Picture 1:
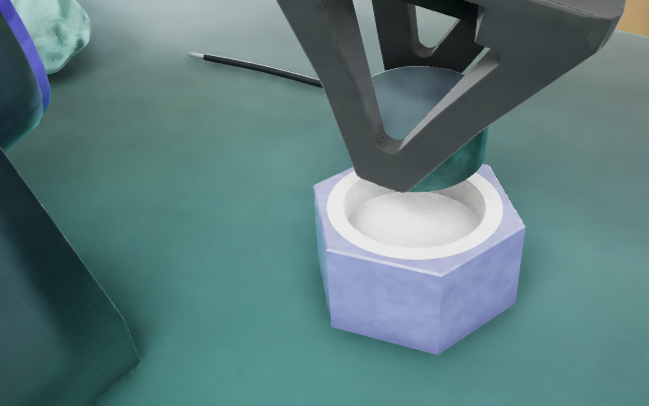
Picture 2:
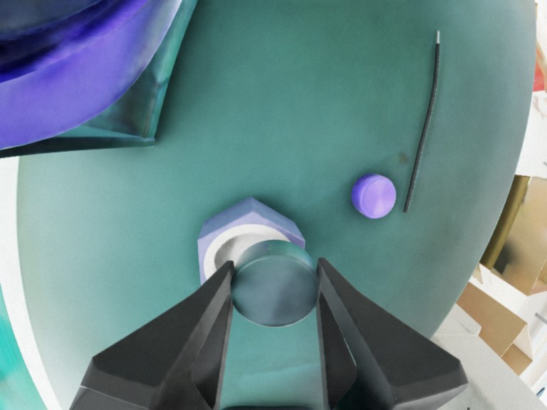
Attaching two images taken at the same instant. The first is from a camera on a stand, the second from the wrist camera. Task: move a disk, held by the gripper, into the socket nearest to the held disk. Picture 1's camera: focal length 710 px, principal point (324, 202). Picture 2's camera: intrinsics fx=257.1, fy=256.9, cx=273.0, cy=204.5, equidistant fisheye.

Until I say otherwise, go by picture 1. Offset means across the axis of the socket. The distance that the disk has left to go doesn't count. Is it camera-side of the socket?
No.
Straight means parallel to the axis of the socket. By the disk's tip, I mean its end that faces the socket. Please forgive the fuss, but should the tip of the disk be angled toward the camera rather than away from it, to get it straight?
Yes
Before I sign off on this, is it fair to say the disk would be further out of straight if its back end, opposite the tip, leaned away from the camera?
No
